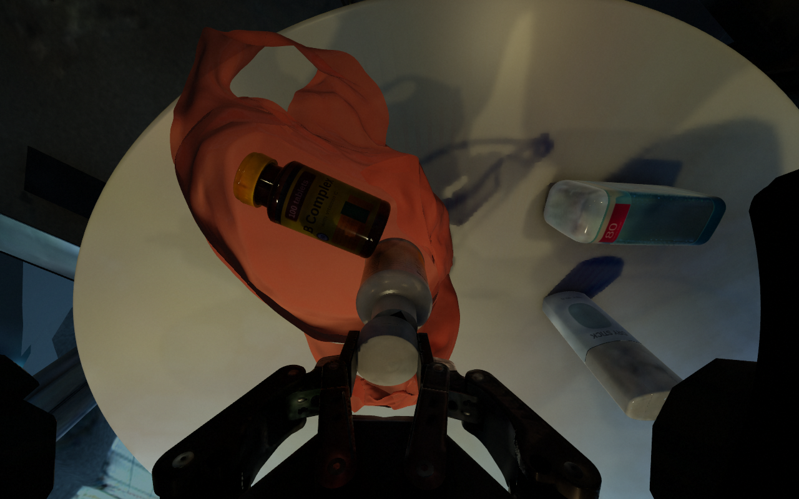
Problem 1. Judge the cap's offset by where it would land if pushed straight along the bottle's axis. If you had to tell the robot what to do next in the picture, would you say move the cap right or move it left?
I'd say move it right.
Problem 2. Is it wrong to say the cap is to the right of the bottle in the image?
Yes
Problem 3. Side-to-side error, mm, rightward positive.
-4 mm
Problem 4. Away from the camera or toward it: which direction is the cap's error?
Away from the camera.
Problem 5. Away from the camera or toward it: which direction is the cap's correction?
Toward the camera.
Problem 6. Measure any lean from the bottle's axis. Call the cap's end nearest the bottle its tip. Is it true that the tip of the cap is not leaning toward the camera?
Yes
